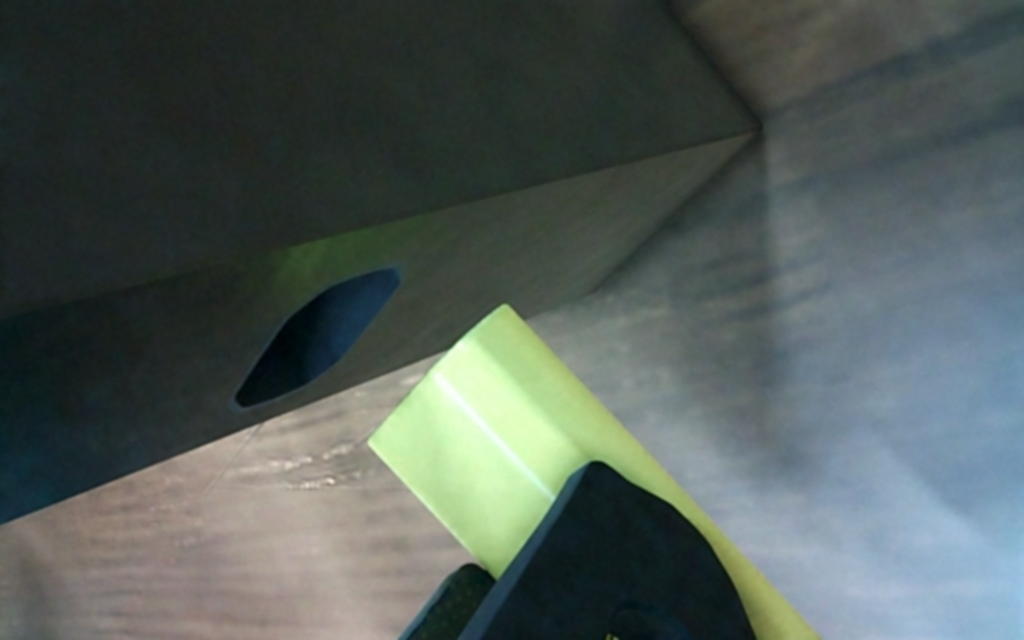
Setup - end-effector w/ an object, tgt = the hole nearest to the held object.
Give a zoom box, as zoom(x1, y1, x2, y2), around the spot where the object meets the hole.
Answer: zoom(110, 50, 700, 640)
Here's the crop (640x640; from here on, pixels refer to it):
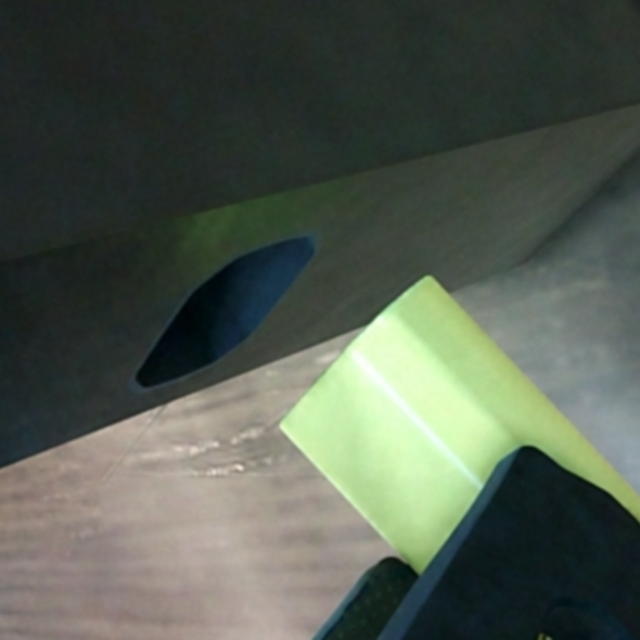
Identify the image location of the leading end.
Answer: (351, 352)
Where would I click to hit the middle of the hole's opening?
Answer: (224, 315)
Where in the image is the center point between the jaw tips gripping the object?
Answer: (497, 538)
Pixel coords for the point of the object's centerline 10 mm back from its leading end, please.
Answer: (419, 424)
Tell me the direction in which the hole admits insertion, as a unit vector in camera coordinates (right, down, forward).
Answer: [-0.55, -0.80, 0.22]
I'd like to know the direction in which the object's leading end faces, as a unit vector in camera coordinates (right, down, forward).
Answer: [-0.69, -0.72, 0.06]
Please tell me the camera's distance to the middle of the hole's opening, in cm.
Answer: 11.8 cm
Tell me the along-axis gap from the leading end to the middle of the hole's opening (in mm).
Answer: 10.8
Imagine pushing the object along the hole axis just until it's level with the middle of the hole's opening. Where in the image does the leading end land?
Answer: (294, 267)
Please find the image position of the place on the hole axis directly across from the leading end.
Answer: (279, 401)
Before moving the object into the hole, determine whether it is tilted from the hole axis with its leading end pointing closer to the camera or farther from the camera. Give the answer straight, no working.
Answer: closer
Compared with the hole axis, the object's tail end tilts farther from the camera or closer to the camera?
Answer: farther
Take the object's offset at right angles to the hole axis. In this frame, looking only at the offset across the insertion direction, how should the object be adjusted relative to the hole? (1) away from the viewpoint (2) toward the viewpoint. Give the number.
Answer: 1
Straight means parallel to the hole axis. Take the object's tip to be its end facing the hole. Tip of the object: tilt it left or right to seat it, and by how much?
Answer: Right by 10.2°
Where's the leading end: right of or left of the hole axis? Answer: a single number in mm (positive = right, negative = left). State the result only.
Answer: 8.7
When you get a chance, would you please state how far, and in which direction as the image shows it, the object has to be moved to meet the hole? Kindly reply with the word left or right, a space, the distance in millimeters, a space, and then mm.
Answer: left 8.7 mm
